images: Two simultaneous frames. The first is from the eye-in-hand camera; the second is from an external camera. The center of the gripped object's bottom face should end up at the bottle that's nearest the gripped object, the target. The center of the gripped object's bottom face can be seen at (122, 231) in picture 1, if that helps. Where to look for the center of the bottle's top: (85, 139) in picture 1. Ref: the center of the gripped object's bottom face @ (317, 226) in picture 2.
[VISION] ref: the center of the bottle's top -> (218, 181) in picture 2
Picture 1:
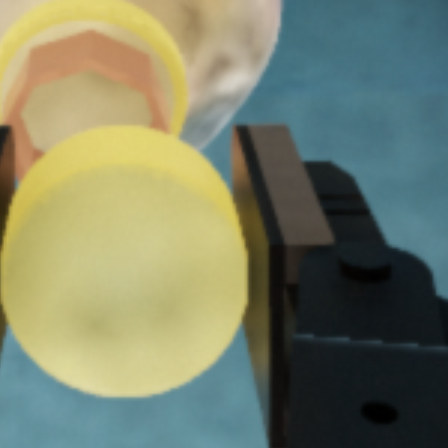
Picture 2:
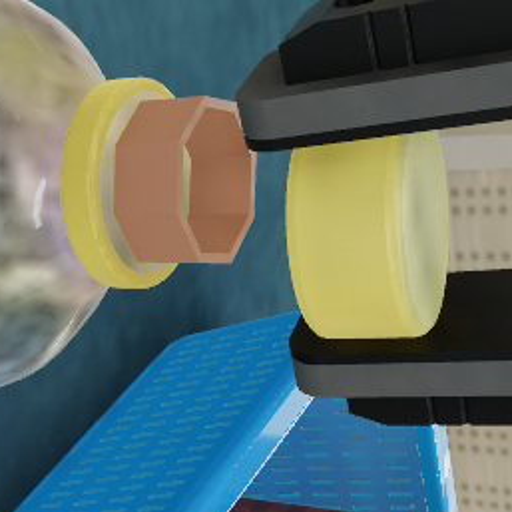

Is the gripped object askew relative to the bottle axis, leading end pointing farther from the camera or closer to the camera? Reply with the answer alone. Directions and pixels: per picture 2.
Closer
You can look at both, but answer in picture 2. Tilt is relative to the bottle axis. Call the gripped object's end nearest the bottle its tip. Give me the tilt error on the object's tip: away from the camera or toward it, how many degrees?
Toward the camera, 7.9°
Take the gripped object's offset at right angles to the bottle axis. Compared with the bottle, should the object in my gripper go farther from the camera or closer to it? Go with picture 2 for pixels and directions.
It should go farther from the camera.
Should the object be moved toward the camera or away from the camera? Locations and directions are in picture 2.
away from the camera
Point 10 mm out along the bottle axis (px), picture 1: (84, 178)
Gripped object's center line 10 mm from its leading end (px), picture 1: (123, 270)
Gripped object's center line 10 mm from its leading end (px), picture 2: (396, 221)
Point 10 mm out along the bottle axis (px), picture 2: (285, 179)
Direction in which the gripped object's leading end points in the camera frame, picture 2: [-0.85, 0.00, 0.53]
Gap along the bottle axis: 15 mm
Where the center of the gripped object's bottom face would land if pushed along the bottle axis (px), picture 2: (210, 227)
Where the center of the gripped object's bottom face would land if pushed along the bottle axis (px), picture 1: (121, 166)
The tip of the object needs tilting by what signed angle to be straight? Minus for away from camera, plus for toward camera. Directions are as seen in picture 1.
+8.5°
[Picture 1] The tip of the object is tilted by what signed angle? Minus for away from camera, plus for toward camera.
-8.5°
